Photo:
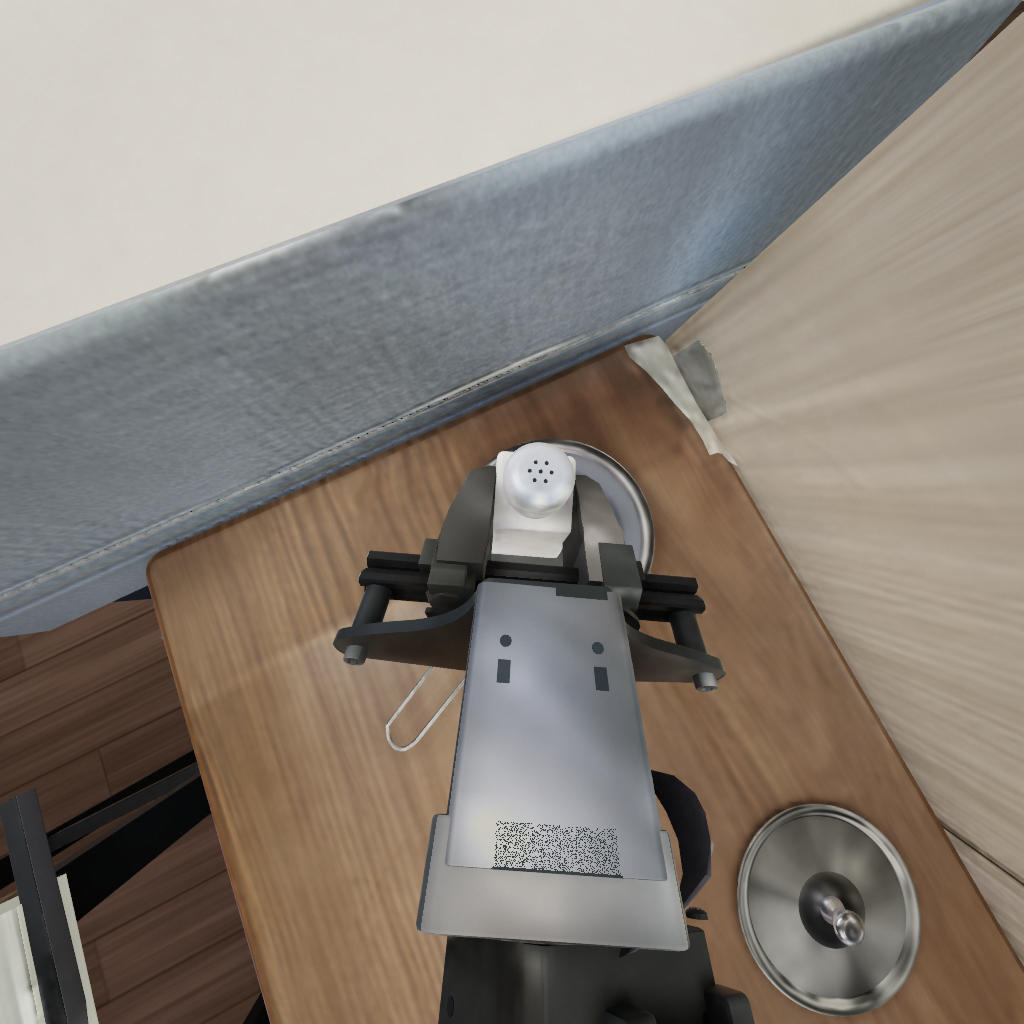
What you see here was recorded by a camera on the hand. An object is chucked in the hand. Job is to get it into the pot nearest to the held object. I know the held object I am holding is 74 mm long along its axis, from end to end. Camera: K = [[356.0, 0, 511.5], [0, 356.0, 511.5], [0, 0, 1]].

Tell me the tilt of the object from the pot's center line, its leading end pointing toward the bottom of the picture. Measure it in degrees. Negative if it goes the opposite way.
4
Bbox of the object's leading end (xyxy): [488, 486, 560, 558]
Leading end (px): (525, 521)
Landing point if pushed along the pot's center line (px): (524, 522)
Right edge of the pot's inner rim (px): (647, 534)
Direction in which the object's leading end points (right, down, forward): [-0.02, 0.23, 0.97]
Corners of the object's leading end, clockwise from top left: (493, 486), (560, 491), (557, 558), (488, 553)
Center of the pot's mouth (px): (554, 534)

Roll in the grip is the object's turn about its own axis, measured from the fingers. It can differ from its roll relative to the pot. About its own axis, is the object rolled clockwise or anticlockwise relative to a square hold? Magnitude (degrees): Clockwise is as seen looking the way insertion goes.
0 degrees

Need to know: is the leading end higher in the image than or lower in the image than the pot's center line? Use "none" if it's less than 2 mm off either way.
Higher

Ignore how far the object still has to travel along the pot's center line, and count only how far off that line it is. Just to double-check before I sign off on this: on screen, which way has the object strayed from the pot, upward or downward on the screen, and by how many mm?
Upward, 5.8 mm
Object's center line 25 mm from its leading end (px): (528, 510)
